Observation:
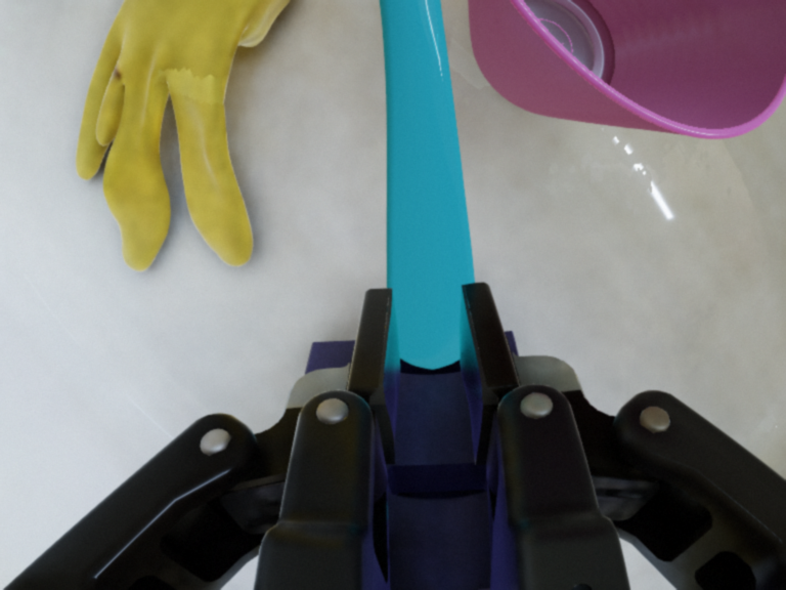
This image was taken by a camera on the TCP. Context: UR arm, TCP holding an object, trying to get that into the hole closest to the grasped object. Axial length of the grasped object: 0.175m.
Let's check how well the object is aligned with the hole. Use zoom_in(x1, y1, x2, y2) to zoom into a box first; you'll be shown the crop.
zoom_in(150, 60, 580, 490)
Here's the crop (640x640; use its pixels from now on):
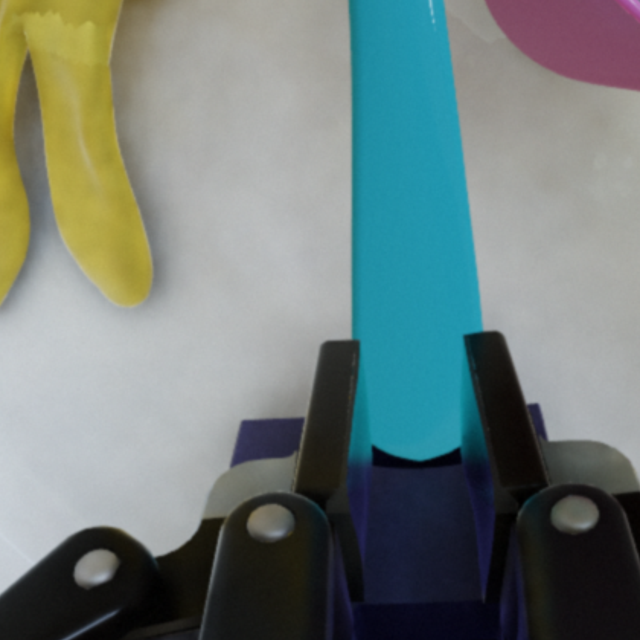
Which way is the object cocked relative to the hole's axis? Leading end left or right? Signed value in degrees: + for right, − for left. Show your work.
Leading end at (420, 452)
50 mm back along its center line: (408, 201)
If it were straight, that would be at (402, 215)
The difference has a component of 7.6 px right
At about 7.1 px/mm, that's 7.6 / 7.1 = 1.1 mm
Its rear end leans asin(1.1 / 50) = 1° that way, so its leading end points left
=> -1
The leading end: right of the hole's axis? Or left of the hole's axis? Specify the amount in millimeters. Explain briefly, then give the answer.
Leading end at (420, 452), hole at (425, 450)
Gap along the axis ≈ 2.5 mm
Pushed straight in, it lands at (421, 460)
Its miss has a component of 4.9 px left
Scale that way ≈ 5.07 px/mm
Offset = 4.9 / 5.07 = 1.0 mm
=> left, 1.0 mm
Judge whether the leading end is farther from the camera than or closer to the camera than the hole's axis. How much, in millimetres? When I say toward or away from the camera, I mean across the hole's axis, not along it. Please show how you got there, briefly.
Leading end at (420, 452), hole at (425, 450)
Gap along the axis ≈ 2.5 mm
Pushed straight in, it lands at (421, 460)
Its miss has a component of 10.5 px closer to the camera
Scale that way ≈ 3.9 px/mm
Offset = 10.5 / 3.9 = 2.7 mm
=> closer, 2.7 mm
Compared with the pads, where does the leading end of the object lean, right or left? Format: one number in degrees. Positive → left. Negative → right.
0
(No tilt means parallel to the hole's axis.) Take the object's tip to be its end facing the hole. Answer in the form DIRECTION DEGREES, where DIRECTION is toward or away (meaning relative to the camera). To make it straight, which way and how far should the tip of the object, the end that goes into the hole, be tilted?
away 5
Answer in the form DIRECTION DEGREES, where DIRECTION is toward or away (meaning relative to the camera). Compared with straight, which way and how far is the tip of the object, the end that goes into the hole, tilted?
toward 5
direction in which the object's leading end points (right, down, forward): [0.09, 0.82, 0.57]
